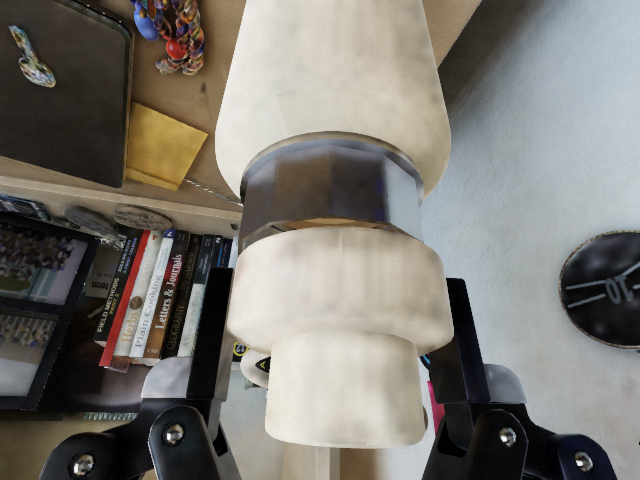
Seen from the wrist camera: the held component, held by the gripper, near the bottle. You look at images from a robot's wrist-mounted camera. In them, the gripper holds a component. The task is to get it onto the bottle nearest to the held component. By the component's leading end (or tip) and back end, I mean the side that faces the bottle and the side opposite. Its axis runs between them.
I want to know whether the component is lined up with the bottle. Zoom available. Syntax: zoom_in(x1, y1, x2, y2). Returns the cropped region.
zoom_in(170, 160, 480, 470)
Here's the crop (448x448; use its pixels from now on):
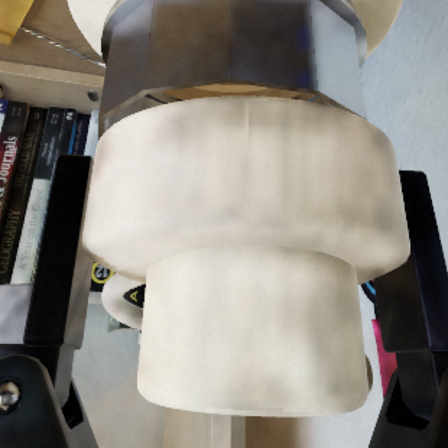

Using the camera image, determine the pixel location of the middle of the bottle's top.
(230,148)

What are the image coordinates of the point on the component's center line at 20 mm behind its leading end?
(242,246)

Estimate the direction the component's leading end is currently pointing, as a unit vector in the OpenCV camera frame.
[0.03, -0.90, 0.44]

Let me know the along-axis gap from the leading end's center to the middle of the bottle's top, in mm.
2 mm

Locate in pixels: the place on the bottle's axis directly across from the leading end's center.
(230,154)

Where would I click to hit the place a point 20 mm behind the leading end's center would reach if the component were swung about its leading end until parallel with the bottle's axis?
(243,245)

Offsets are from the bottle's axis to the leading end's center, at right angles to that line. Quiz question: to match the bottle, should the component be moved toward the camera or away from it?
Toward it

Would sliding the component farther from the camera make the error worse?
Yes

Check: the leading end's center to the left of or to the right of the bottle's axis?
Right

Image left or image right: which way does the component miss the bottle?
Image right

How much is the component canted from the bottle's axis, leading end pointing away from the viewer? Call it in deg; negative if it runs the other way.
-1
